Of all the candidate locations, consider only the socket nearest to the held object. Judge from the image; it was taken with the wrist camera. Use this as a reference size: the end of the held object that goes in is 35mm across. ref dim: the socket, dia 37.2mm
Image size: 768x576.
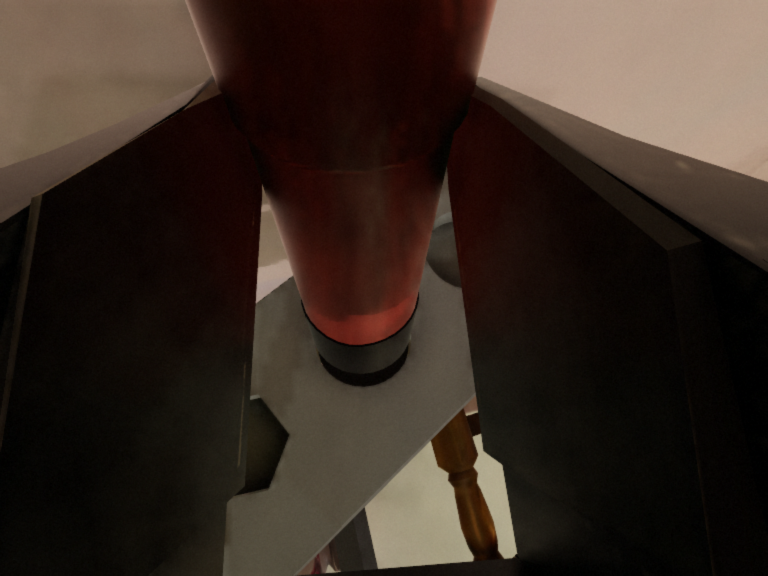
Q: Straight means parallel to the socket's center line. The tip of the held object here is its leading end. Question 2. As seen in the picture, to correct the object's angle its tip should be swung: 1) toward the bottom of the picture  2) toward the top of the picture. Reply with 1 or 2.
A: 2

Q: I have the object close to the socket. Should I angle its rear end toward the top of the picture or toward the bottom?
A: Bottom

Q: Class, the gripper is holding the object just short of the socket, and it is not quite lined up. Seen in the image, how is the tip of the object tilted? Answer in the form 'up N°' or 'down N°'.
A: down 12°
